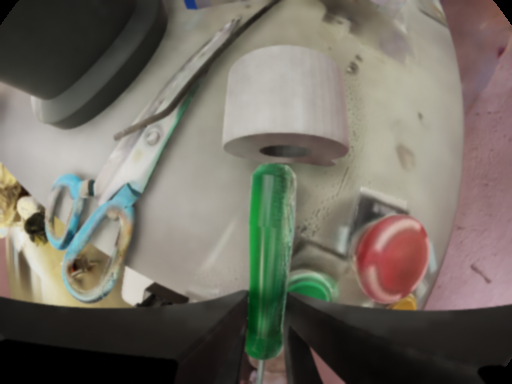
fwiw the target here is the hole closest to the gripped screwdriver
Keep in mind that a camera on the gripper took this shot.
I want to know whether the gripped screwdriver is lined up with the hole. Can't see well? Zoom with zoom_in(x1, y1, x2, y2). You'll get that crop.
zoom_in(160, 80, 400, 320)
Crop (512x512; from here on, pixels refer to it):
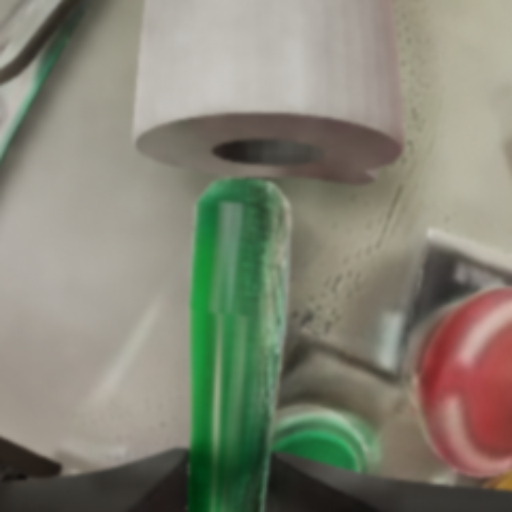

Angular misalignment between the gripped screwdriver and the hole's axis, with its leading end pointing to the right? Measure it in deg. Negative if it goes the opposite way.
0.3

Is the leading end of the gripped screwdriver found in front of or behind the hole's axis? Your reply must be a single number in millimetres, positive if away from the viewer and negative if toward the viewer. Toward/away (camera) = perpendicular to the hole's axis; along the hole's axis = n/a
-1

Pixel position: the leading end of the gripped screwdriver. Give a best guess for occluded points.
(244, 180)

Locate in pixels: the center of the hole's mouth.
(268, 153)

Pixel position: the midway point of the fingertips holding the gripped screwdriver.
(226, 481)

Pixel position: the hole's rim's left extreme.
(211, 152)

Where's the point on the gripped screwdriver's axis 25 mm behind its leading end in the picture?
(236, 337)

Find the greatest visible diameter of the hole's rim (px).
113

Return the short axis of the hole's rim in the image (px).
26

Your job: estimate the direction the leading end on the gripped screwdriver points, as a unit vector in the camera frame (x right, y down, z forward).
[0.05, -1.00, 0.03]

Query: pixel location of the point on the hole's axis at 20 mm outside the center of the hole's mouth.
(264, 278)

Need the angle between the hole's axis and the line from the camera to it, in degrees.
76.8

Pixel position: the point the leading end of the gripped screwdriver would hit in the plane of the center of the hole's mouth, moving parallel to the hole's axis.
(244, 151)
